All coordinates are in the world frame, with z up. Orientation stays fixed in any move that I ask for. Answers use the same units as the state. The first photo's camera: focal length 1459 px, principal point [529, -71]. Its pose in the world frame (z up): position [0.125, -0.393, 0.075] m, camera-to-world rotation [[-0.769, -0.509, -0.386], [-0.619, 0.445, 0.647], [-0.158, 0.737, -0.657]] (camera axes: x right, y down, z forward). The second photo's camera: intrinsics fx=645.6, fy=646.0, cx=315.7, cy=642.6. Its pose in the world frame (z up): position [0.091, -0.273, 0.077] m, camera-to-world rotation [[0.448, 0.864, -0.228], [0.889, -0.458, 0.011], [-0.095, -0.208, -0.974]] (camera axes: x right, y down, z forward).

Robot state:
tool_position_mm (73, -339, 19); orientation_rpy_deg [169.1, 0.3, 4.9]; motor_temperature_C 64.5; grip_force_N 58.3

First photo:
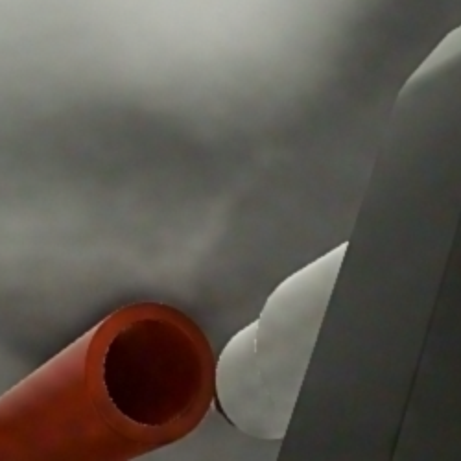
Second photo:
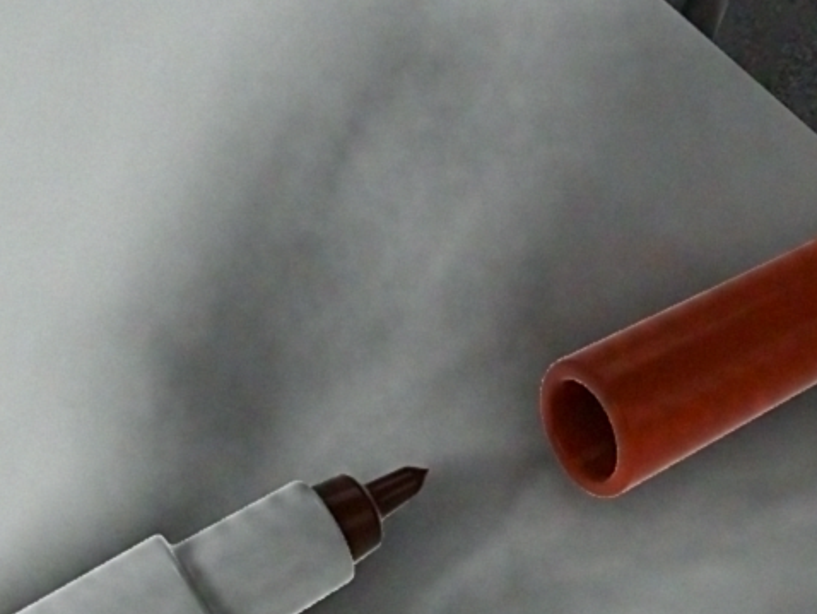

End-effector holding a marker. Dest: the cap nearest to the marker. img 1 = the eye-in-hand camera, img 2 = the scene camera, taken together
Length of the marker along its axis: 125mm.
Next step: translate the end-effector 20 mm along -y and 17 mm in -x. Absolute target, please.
(56, -359, 19)
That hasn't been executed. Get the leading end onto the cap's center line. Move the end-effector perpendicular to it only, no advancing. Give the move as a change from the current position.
(1, 0, -9)
